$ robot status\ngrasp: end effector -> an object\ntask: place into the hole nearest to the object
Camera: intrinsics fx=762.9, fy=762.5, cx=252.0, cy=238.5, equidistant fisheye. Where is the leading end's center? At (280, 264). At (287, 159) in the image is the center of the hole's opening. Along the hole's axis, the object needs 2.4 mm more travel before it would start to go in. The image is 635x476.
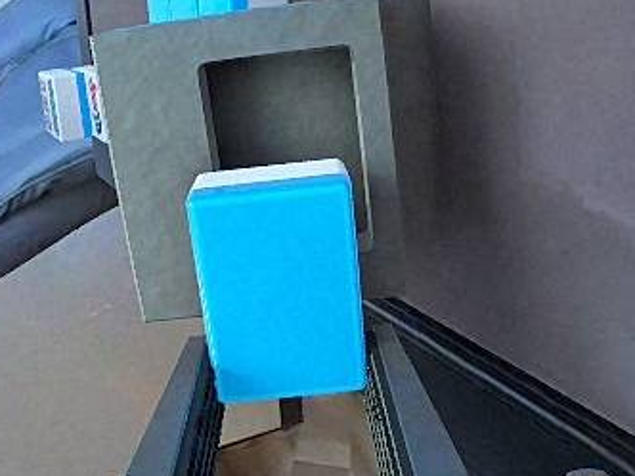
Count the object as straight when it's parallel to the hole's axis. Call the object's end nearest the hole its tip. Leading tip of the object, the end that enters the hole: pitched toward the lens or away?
Away

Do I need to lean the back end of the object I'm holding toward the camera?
No.

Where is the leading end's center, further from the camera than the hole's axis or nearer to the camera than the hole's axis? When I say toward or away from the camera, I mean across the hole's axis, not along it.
further

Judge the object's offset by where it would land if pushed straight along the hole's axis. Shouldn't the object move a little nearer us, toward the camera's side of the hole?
Yes
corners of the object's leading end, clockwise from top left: (194, 173), (343, 156), (359, 348), (222, 362)
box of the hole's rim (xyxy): [195, 43, 374, 267]
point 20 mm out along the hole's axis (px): (286, 179)
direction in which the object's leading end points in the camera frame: [0.03, -0.29, 0.96]
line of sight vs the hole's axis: 13°
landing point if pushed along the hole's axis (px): (280, 260)
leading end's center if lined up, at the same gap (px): (287, 161)
